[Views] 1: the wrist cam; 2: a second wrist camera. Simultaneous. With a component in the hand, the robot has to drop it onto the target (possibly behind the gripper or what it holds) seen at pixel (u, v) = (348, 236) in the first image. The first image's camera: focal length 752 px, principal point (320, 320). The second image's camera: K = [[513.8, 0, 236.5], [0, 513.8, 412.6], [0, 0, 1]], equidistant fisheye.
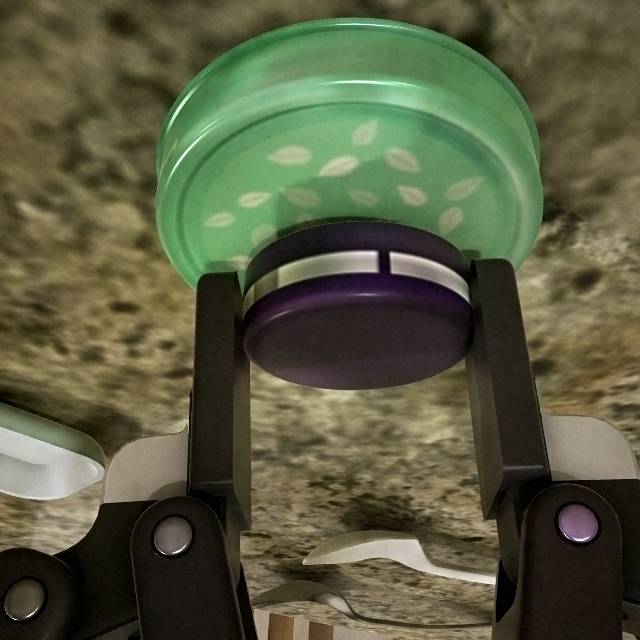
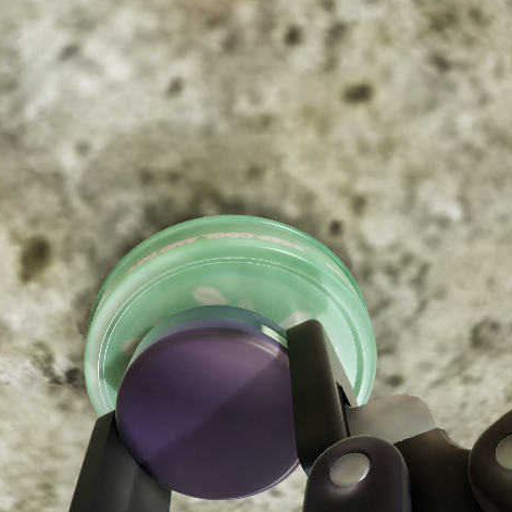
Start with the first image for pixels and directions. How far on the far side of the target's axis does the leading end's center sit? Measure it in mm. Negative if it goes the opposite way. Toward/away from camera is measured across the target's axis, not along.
4

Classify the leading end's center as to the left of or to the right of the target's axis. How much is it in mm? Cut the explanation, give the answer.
1 mm right

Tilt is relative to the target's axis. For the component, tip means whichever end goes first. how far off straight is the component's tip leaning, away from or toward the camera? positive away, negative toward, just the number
-9°

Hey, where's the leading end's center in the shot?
(356, 280)

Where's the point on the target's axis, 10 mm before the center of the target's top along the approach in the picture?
(349, 280)

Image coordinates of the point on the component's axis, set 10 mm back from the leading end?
(358, 332)

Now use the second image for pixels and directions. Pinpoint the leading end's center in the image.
(219, 391)

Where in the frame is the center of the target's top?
(231, 380)

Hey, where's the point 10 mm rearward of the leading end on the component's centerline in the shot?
(216, 416)

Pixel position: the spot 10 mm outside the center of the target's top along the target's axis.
(233, 408)

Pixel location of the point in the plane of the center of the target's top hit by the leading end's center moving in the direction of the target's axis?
(218, 371)

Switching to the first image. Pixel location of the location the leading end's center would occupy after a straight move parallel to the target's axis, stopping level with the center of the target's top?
(355, 249)

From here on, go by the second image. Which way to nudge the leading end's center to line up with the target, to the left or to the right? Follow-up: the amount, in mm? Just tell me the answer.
3 mm right

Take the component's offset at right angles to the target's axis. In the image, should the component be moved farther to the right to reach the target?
Yes

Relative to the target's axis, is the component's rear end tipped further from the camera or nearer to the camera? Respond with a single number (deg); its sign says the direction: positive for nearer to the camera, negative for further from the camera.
8

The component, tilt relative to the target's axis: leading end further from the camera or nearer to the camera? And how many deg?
8° further
